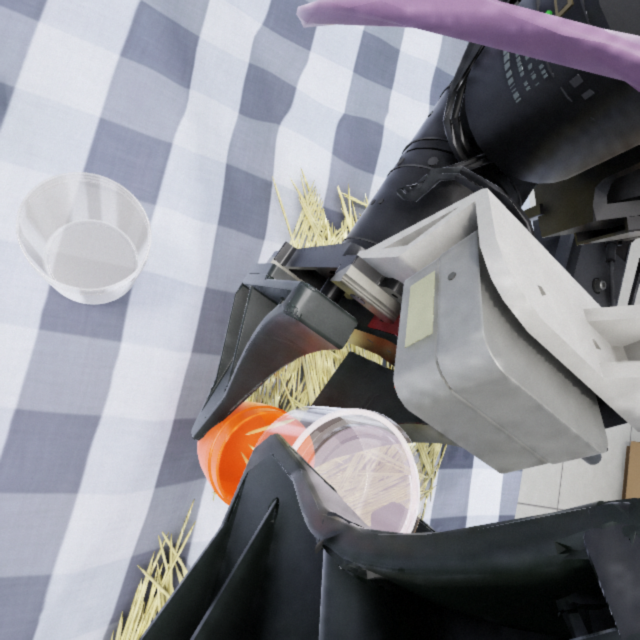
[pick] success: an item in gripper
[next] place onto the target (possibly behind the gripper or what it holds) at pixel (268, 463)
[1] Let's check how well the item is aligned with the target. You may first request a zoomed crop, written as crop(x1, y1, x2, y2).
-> crop(200, 350, 430, 580)
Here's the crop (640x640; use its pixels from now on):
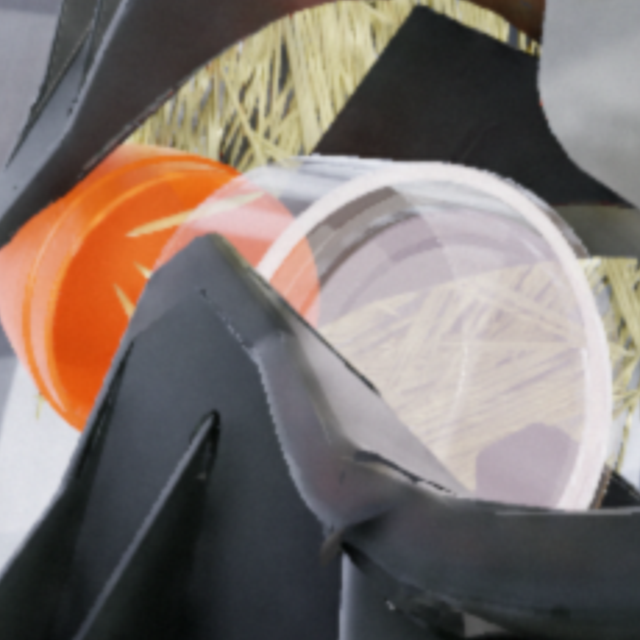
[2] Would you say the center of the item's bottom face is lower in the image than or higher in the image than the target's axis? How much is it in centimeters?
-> 0.45 cm higher
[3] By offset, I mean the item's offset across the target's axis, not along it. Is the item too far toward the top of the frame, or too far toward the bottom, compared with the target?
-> Too far toward the top
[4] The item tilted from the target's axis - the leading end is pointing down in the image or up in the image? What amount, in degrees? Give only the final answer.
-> 3.7° down
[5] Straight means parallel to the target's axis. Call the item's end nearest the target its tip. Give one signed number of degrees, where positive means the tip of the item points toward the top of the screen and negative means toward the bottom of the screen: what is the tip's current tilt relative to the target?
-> -3.7
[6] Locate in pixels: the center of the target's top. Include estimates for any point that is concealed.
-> [190, 316]
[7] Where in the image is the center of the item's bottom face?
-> [309, 348]
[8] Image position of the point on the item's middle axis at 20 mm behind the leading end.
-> [389, 382]
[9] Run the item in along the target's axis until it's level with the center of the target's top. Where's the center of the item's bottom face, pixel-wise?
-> [205, 284]
